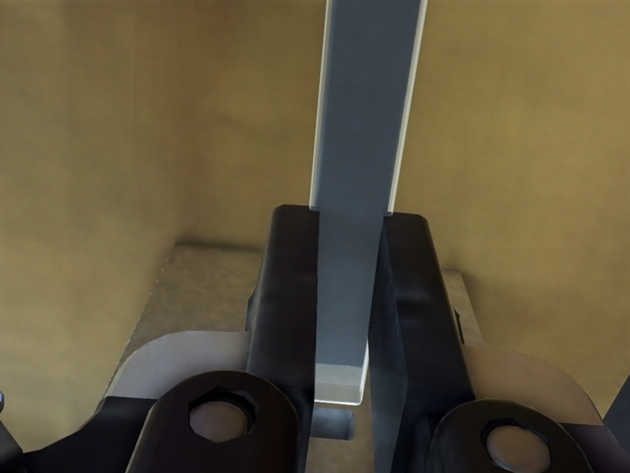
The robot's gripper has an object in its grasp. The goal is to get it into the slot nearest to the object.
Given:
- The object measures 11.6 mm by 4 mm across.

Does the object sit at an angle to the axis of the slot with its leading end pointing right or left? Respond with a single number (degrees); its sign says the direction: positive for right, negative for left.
0.8

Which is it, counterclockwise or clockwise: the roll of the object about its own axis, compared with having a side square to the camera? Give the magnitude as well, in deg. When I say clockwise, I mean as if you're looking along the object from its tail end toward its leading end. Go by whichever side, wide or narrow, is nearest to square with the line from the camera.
counterclockwise, 3.8°

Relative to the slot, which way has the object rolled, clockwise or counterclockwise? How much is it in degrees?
clockwise, 0.7°

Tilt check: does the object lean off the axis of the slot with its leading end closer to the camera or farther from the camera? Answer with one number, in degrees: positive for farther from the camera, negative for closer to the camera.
-0.8

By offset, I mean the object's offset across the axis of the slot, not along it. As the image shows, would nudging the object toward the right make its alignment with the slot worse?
Yes

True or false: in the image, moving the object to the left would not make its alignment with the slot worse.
True

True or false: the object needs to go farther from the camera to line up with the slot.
True

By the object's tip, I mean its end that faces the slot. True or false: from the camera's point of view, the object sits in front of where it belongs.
True
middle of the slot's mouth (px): [314, 421]
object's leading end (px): [327, 395]
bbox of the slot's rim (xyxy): [273, 403, 354, 441]
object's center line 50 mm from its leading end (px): [362, 109]
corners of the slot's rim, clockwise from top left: [276, 403], [353, 410], [354, 441], [273, 433]
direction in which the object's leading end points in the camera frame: [-0.08, 0.87, 0.48]
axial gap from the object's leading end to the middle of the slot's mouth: 11.0 mm
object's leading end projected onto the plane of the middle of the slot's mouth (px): [321, 440]
